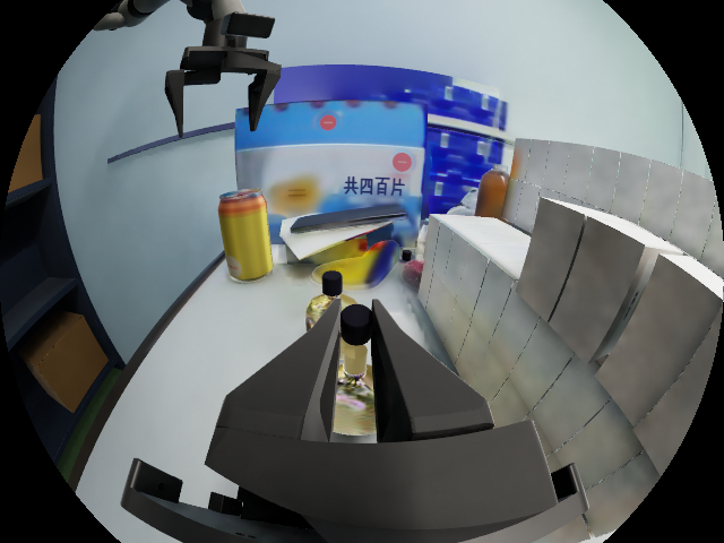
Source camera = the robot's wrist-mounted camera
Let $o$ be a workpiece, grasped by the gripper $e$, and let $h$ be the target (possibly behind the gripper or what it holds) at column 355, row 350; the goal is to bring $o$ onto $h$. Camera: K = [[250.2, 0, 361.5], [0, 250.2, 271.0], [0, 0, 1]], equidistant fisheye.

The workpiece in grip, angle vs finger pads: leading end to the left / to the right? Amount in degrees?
0 deg

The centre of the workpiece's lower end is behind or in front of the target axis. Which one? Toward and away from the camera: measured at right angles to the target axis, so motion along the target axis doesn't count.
behind

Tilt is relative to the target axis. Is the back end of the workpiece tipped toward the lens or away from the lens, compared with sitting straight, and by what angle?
Toward the lens, 12°

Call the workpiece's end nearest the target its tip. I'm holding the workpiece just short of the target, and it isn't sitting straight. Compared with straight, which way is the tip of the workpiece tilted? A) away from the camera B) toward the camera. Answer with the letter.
A

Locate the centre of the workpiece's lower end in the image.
(356, 333)

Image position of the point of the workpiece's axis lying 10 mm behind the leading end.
(356, 320)

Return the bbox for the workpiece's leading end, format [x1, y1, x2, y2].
[340, 321, 372, 346]

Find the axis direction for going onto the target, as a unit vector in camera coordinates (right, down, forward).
[-0.03, 0.89, 0.46]

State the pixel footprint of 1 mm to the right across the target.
2.1

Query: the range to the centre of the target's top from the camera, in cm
12.1 cm

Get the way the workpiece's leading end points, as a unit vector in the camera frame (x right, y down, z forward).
[-0.03, 0.77, 0.64]

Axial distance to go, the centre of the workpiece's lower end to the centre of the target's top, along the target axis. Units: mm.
5.3 mm

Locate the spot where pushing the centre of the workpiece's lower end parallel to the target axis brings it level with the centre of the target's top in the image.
(356, 341)

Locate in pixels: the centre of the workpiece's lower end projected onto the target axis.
(355, 342)
